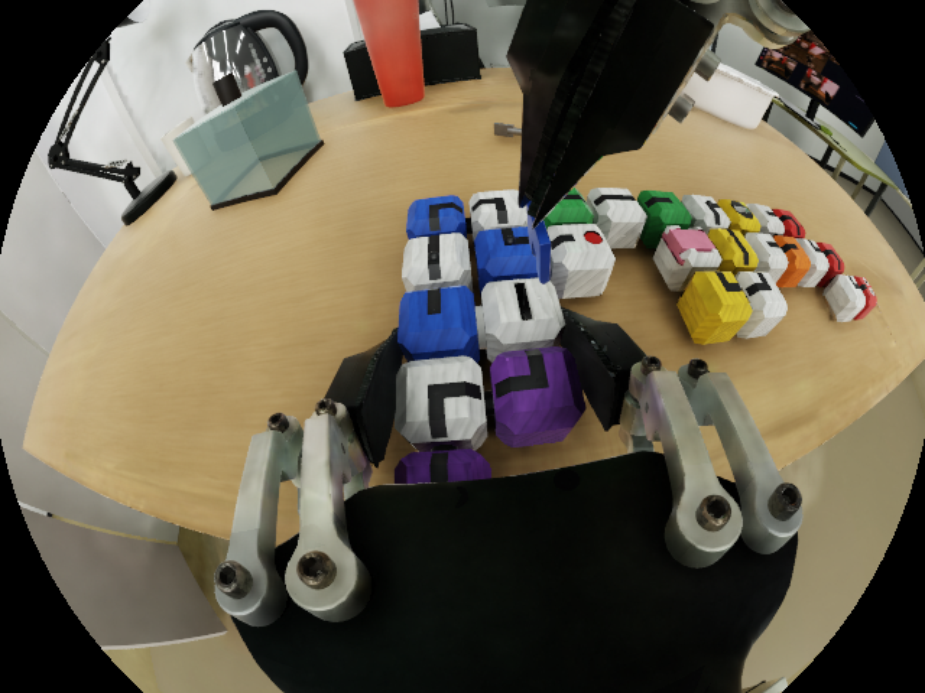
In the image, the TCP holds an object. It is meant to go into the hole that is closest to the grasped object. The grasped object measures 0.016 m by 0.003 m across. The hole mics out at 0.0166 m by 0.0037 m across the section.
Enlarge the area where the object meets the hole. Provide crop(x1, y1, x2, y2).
crop(440, 140, 640, 340)
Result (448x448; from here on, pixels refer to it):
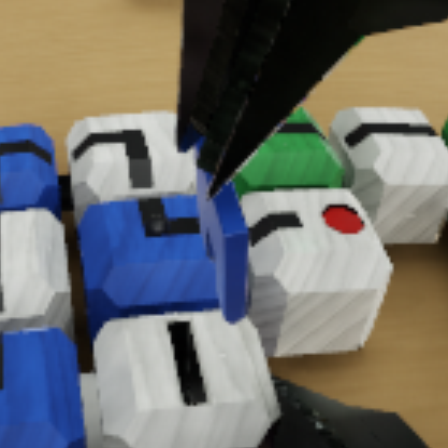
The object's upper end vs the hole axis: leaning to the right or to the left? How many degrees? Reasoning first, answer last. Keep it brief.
Bottom at (222, 282)
10 mm back along its center line: (221, 241)
If it were straight, that would be at (228, 229)
The difference has a component of 5.7 px to the left
At about 7.57 px/mm, that's 5.7 / 7.57 = 0.8 mm
Its upper end leans asin(0.8 / 10) = 5° that way, so its bottom points to the right
So: Left, 5 deg
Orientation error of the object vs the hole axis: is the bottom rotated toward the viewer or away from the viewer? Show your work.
Bottom at (222, 282)
10 mm back along its center line: (221, 241)
If it were straight, that would be at (228, 229)
The difference has a component of 11.1 px toward the viewer
At about 4.93 px/mm, that's 11.1 / 4.93 = 2.3 mm
Its upper end leans asin(2.3 / 10) = 13° that way, so its bottom points away from the viewer
So: Away
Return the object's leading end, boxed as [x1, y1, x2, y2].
[203, 238, 241, 328]
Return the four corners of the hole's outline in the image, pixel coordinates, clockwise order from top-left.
(166, 321), (189, 319), (208, 400), (183, 402)
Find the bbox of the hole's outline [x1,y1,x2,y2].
[166, 319, 208, 402]
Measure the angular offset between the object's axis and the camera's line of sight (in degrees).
33 deg
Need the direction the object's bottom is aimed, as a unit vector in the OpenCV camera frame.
[0.21, 0.31, 0.93]
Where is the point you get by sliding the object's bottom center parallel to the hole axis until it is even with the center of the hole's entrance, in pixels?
(212, 357)
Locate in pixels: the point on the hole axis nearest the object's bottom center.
(193, 283)
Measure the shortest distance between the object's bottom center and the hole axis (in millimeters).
4.2 mm
